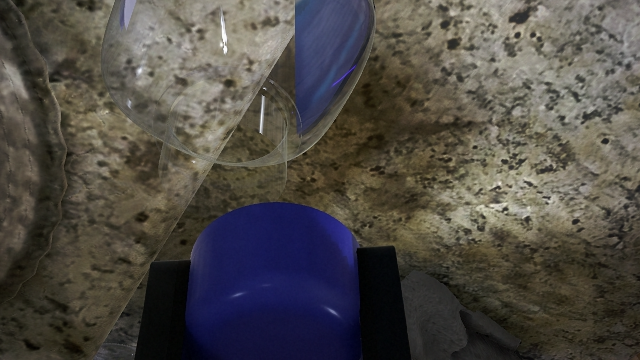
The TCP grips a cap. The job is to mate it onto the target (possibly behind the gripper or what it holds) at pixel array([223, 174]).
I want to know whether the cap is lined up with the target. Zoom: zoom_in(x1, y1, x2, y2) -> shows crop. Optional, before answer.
zoom_in(120, 10, 470, 360)
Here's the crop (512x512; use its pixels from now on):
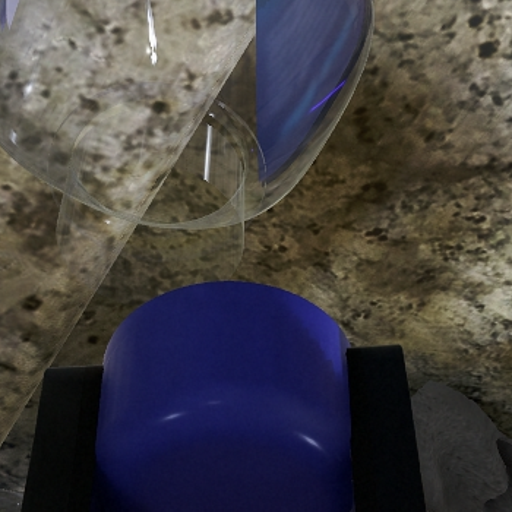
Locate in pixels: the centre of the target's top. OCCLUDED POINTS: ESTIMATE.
(150, 240)
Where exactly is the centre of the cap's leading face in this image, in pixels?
(229, 373)
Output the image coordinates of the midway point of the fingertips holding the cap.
(231, 404)
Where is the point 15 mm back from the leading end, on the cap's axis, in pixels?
(228, 468)
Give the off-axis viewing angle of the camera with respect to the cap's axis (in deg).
46°
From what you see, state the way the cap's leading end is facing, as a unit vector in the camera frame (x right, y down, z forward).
[-0.03, -0.63, 0.77]
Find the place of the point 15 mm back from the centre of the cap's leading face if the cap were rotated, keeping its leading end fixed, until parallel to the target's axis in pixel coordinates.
(227, 469)
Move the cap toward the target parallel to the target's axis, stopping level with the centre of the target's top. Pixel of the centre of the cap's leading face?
(232, 264)
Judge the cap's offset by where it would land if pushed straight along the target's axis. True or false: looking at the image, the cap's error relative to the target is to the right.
True
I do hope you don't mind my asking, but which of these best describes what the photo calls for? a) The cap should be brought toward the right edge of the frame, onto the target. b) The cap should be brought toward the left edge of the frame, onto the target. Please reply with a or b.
b
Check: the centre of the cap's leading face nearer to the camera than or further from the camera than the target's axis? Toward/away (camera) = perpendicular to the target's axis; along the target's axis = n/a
further
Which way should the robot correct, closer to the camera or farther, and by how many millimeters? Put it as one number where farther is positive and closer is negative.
-3.4 mm
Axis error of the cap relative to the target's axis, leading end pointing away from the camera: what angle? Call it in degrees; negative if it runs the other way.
1
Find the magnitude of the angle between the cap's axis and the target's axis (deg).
1°
